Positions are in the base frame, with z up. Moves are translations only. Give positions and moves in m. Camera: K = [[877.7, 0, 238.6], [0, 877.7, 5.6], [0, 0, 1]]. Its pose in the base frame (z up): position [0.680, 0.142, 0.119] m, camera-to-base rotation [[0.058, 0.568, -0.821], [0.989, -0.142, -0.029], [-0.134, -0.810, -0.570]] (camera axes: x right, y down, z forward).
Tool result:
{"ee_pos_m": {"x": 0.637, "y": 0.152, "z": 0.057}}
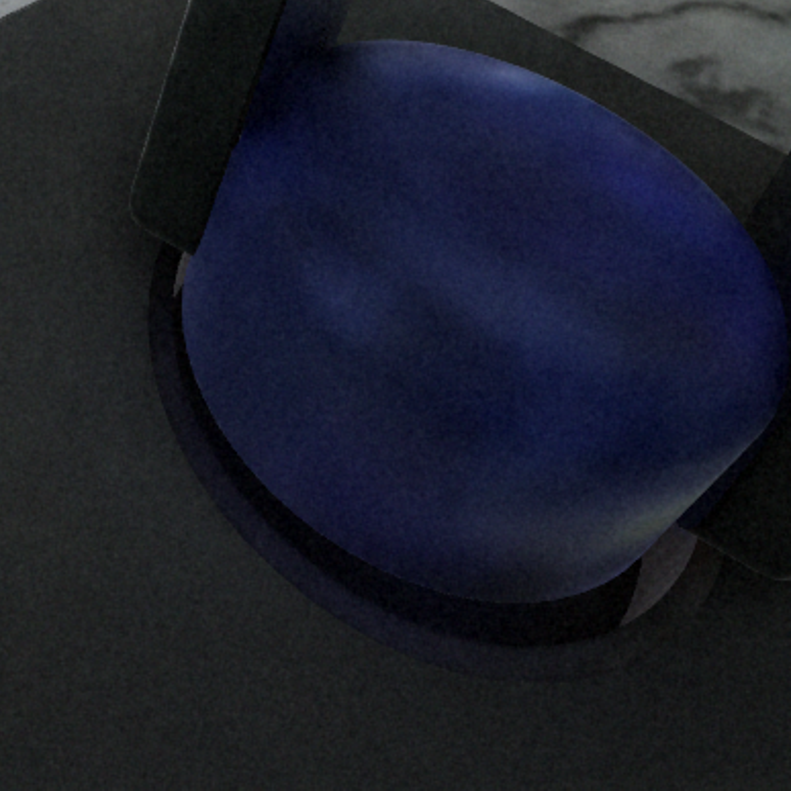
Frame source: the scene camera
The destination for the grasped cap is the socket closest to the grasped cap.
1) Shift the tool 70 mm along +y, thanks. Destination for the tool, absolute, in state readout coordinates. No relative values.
{"x": 0.637, "y": 0.222, "z": 0.057}

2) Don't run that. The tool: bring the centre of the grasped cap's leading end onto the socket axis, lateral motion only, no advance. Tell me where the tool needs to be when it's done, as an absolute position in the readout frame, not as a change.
{"x": 0.634, "y": 0.155, "z": 0.056}
